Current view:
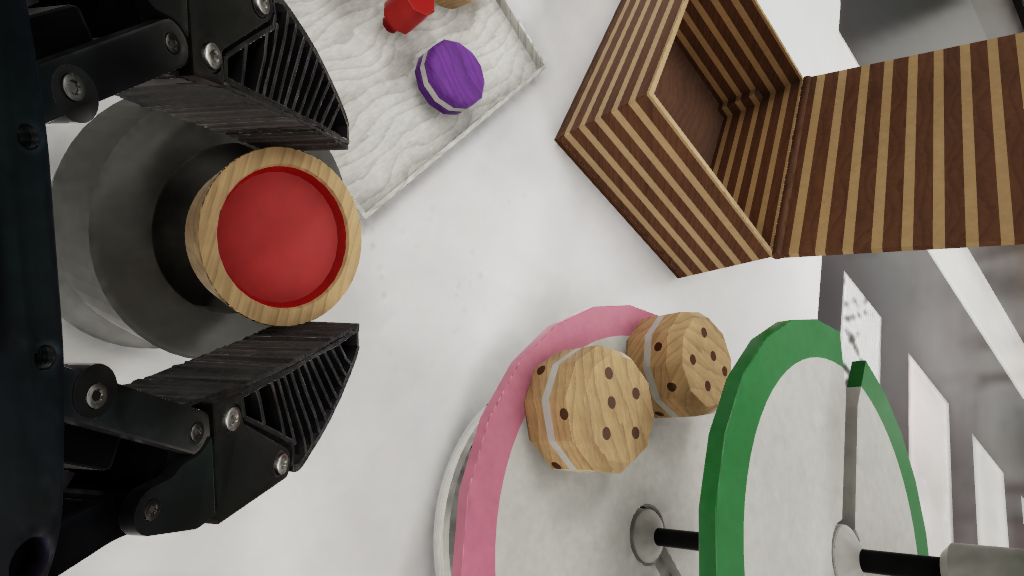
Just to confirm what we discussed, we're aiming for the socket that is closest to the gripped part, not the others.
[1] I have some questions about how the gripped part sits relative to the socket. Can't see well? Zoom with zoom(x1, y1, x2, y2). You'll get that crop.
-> zoom(60, 50, 350, 340)
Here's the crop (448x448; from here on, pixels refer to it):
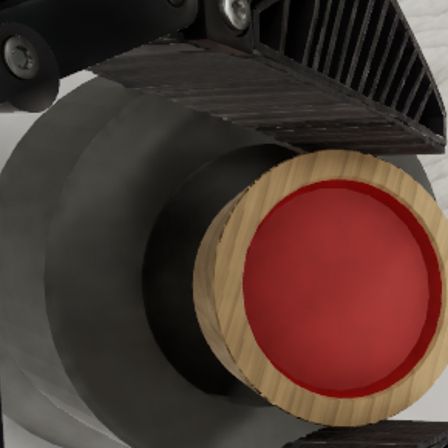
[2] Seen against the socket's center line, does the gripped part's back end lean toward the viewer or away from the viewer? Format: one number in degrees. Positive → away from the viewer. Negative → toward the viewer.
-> -6
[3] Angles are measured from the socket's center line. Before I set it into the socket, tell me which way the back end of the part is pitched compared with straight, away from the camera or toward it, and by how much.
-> Toward the camera by 6°
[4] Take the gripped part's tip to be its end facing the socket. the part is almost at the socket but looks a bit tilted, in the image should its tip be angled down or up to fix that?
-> its tip should be angled up.
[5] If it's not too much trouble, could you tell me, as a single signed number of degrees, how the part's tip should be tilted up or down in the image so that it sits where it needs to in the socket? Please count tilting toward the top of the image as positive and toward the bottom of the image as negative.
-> +8°
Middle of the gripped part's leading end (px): (306, 290)
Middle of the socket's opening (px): (279, 278)
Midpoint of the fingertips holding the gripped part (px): (402, 288)
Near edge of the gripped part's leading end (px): (192, 261)
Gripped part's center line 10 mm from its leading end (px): (333, 290)
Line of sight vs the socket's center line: 32 deg
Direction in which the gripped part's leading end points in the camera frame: [-0.77, -0.05, 0.64]
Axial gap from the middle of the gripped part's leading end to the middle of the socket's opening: 9.6 mm
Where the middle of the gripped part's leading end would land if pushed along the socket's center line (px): (280, 282)
